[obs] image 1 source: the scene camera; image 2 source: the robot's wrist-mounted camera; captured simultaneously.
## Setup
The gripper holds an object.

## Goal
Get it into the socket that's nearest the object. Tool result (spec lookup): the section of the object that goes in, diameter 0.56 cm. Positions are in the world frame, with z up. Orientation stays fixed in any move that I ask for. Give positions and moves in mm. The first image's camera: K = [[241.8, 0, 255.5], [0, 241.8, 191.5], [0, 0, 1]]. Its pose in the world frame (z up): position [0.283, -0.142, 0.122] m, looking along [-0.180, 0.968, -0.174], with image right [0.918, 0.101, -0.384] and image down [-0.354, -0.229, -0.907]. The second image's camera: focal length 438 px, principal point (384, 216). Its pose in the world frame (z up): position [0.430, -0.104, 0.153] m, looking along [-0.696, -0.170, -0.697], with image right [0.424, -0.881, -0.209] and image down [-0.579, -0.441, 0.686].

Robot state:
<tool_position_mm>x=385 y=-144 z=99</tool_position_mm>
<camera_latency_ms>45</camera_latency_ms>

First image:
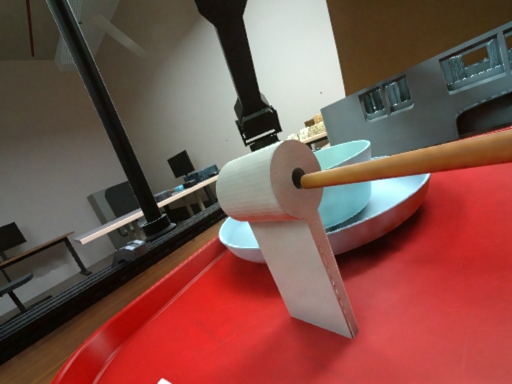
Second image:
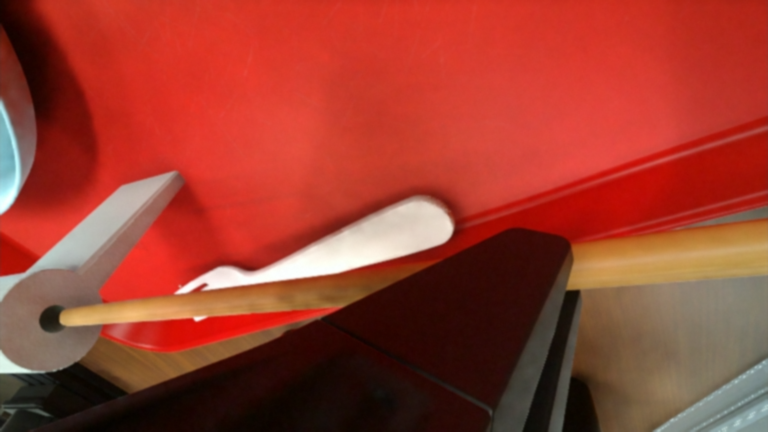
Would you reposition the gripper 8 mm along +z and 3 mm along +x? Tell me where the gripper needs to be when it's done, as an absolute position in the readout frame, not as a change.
x=388 y=-144 z=107
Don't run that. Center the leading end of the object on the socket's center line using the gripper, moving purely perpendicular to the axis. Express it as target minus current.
x=1 y=1 z=1
